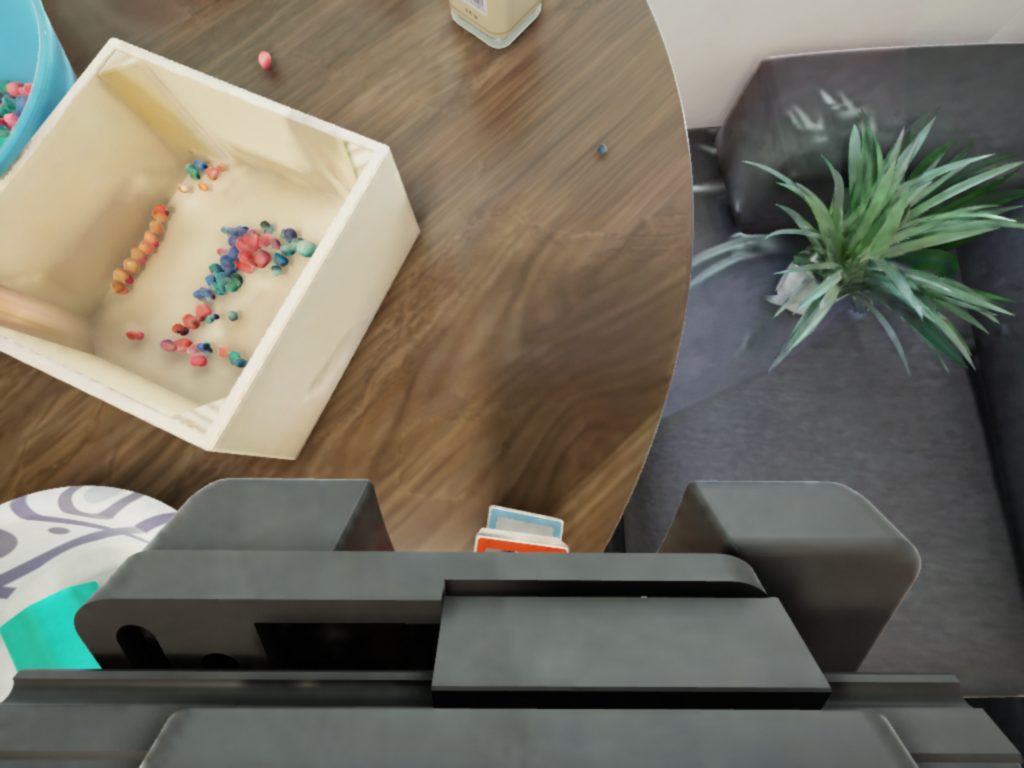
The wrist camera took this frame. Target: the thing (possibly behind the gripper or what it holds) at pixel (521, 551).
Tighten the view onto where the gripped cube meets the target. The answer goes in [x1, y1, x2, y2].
[370, 420, 620, 670]
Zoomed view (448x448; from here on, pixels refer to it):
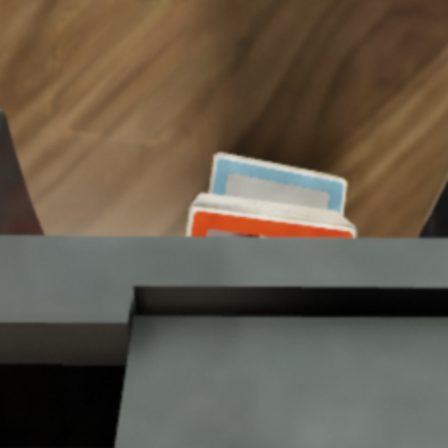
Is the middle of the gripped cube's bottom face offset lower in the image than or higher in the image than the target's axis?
Lower
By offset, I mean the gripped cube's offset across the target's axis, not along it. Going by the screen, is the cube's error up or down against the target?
The error is down on the screen.
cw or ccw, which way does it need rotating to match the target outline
cw
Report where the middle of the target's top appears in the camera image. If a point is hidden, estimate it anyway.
(271, 235)
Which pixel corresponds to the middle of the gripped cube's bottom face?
(260, 277)
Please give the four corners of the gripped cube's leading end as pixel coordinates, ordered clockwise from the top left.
(198, 191), (339, 209), (324, 365), (178, 346)
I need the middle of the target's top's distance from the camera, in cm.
18.5 cm
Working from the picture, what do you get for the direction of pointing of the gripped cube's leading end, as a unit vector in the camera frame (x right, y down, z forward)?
[0.00, 0.19, 0.98]
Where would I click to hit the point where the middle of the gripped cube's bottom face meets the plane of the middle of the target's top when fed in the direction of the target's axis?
(260, 270)
